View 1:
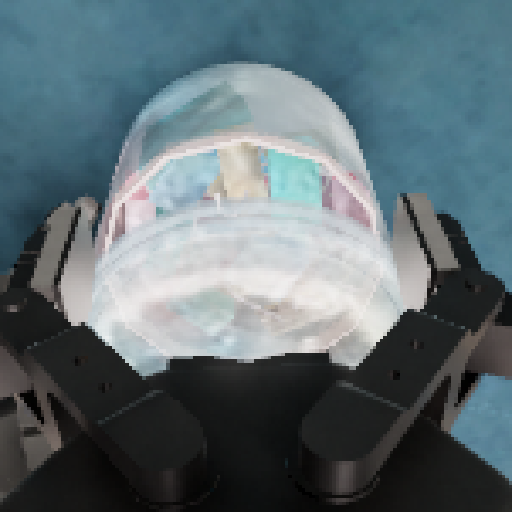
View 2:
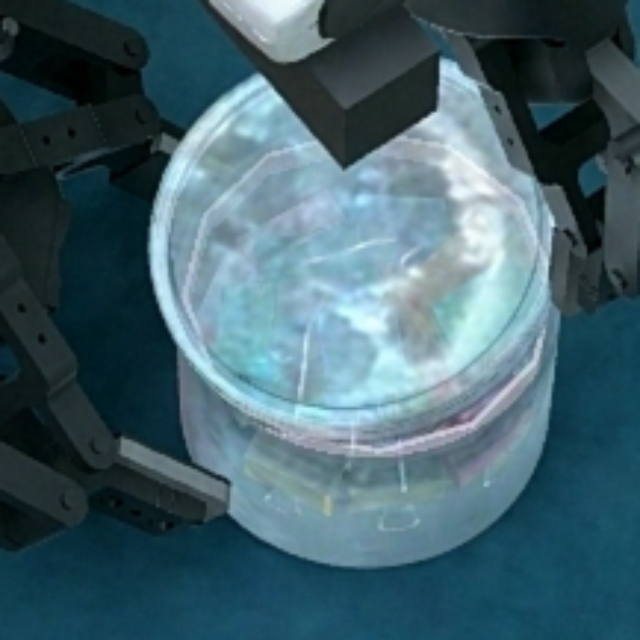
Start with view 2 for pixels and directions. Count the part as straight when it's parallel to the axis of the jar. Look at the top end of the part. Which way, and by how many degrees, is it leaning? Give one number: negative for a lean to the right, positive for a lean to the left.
+8.5°
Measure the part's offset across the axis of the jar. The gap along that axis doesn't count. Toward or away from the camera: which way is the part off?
Toward the camera
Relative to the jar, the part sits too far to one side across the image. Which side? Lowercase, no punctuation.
left
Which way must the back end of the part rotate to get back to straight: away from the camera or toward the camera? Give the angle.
Away from the camera, 8.3°
